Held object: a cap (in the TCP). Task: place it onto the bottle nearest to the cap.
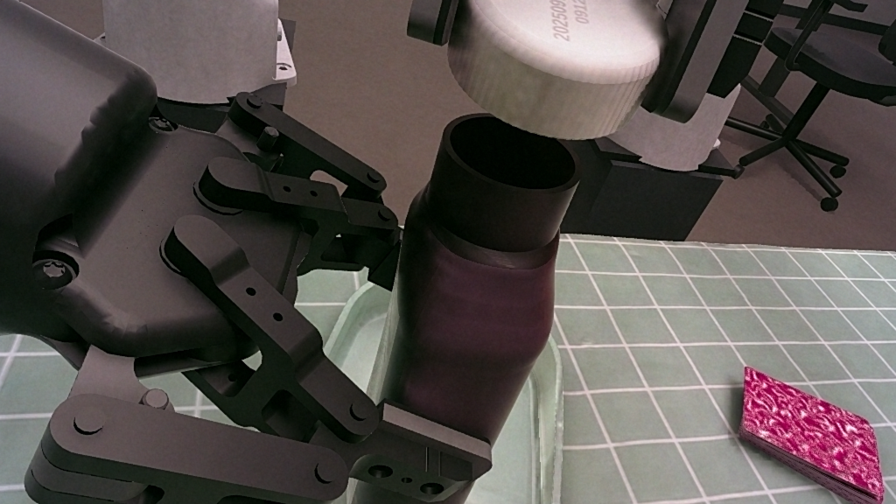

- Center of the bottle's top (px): [513, 149]
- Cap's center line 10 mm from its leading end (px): [560, 29]
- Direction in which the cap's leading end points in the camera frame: [-0.20, 0.59, 0.78]
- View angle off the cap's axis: 57 deg

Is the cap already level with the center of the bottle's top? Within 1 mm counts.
No
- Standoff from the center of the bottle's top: 22.3 mm
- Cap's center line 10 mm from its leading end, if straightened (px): [560, 25]
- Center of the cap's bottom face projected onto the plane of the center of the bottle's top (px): [512, 160]

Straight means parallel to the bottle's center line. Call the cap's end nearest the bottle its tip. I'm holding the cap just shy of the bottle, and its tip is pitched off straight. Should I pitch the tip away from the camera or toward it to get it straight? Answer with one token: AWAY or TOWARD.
TOWARD

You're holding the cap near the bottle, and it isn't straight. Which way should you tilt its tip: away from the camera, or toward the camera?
toward

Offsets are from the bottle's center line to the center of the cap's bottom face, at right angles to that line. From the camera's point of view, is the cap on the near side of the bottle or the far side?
The near side.

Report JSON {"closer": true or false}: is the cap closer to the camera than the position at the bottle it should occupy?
{"closer": true}
